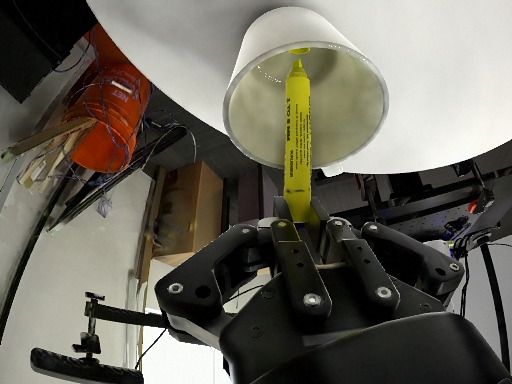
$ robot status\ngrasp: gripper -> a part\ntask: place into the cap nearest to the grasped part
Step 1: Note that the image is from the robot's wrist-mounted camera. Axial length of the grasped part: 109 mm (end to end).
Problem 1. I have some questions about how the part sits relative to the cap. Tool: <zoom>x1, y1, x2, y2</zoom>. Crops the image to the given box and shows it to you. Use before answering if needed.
<zoom>230, 30, 330, 130</zoom>
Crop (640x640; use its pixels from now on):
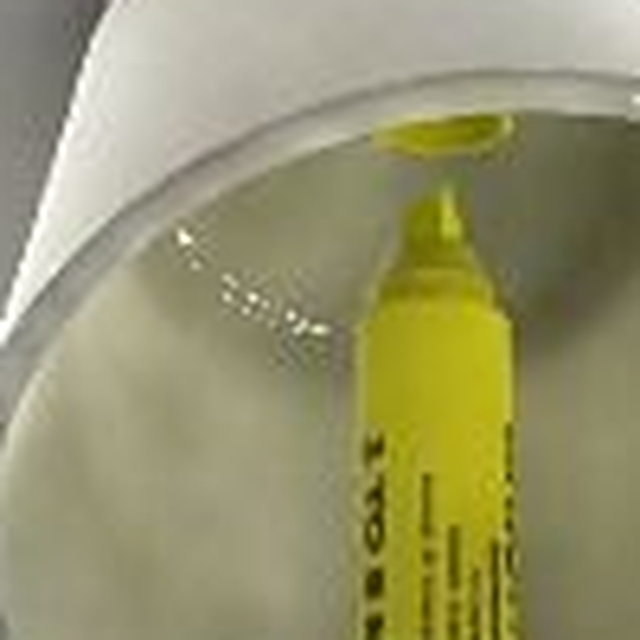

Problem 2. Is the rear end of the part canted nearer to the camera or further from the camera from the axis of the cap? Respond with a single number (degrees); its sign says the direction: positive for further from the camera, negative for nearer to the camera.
-2

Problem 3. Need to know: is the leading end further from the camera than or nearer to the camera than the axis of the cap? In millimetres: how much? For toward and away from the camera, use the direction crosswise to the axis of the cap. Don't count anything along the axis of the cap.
2.2 mm further

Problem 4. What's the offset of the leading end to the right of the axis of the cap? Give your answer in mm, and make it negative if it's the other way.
-0.3

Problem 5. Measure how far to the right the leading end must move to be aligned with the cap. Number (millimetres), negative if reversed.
+0.3

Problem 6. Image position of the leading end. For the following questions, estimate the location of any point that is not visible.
(432, 188)

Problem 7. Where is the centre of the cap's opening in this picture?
(433, 125)

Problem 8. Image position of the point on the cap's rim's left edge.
(364, 126)

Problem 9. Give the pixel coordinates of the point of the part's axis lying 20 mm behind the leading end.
(437, 359)

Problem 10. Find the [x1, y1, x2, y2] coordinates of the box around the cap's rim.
[365, 96, 502, 152]

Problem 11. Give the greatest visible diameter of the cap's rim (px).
137

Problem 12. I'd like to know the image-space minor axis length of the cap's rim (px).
56

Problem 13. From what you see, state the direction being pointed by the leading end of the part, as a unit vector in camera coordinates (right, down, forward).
[0.01, -1.00, -0.08]

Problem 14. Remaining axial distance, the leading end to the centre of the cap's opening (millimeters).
6.7 mm

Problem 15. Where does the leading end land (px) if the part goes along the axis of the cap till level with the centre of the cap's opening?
(431, 134)

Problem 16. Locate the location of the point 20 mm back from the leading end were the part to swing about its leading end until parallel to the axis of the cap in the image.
(436, 361)
